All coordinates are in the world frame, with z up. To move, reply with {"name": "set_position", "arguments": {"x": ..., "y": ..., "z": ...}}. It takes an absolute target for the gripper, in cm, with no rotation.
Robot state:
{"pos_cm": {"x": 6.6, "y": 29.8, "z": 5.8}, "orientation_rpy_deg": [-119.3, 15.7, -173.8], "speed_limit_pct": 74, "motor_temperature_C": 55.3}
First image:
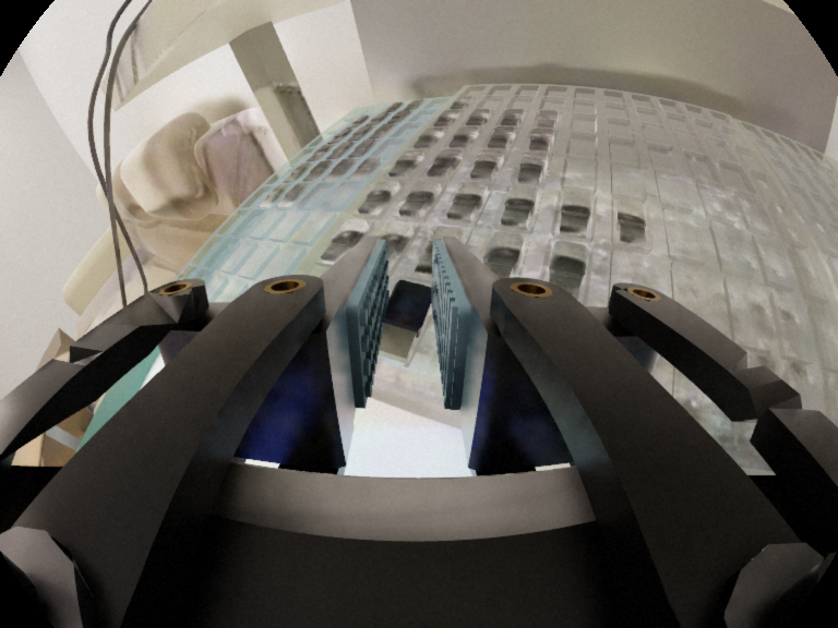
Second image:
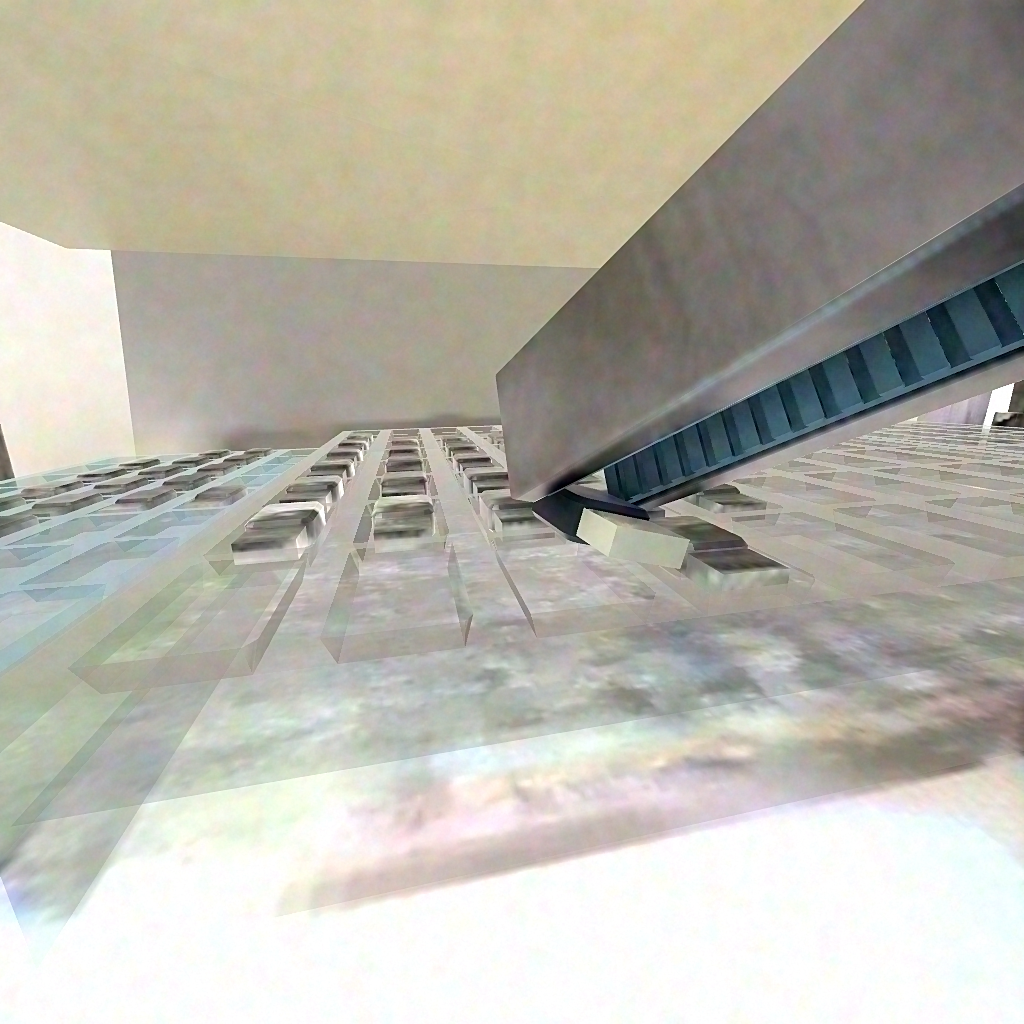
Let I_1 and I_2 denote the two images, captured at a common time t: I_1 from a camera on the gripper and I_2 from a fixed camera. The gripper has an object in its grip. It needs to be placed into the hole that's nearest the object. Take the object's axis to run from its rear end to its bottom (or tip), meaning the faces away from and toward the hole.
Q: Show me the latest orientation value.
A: [-119.3, 15.7, -173.8]
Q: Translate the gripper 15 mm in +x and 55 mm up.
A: {"name": "set_position", "arguments": {"x": 8.1, "y": 29.8, "z": 11.3}}
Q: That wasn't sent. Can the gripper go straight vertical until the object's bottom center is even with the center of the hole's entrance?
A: {"name": "set_position", "arguments": {"x": 6.6, "y": 29.8, "z": 5.3}}
